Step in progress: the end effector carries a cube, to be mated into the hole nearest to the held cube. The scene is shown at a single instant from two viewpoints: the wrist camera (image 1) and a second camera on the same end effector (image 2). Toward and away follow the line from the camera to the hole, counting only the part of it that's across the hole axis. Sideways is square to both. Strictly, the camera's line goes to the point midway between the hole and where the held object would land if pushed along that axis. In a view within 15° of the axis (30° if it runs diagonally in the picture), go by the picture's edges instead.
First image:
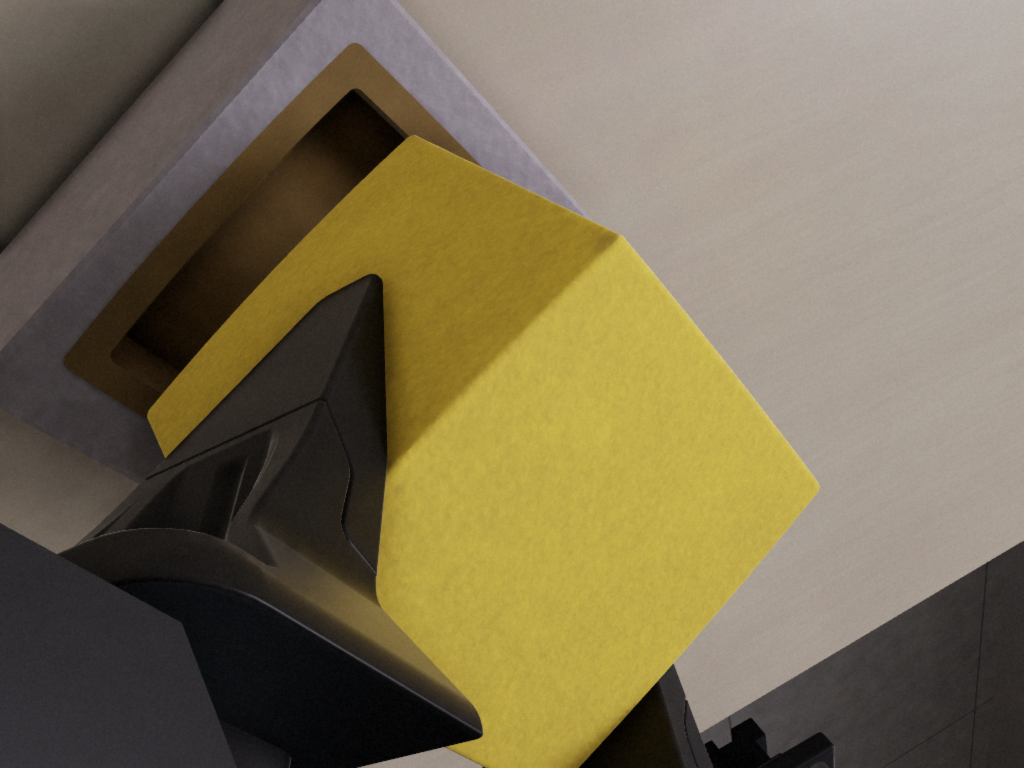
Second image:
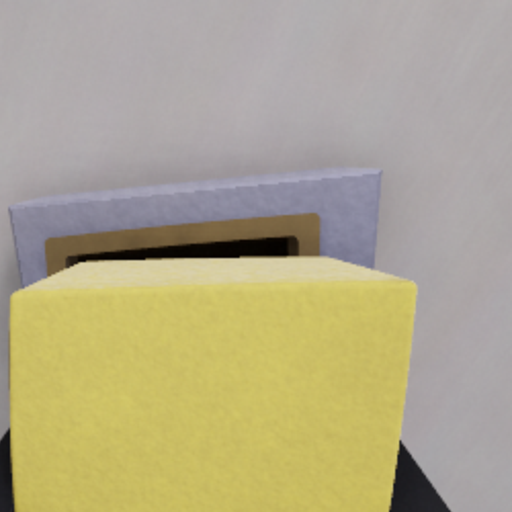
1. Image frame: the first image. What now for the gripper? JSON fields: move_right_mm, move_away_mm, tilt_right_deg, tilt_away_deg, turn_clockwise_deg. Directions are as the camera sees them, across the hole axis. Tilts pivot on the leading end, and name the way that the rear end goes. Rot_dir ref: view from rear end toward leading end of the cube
{"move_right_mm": 0.0, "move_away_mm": -4.1, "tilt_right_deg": -5, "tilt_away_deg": 2, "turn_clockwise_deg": -3}
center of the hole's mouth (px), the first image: [358, 324]
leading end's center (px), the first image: [400, 379]
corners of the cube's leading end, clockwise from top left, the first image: [407, 122], [609, 354], [394, 589], [134, 412]
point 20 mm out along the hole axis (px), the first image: [394, 372]
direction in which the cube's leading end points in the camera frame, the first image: [-0.48, -0.38, 0.79]
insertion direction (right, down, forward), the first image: [-0.42, -0.45, 0.78]
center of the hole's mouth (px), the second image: [182, 356]
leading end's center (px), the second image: [197, 379]
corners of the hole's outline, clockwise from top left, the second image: [60, 254], [300, 234], [294, 448], [87, 455]
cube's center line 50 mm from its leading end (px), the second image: [197, 459]
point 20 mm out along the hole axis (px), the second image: [181, 382]
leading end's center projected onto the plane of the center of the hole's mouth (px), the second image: [196, 358]
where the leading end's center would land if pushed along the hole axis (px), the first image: [370, 339]
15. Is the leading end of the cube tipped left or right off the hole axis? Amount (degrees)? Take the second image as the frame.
right, 1°
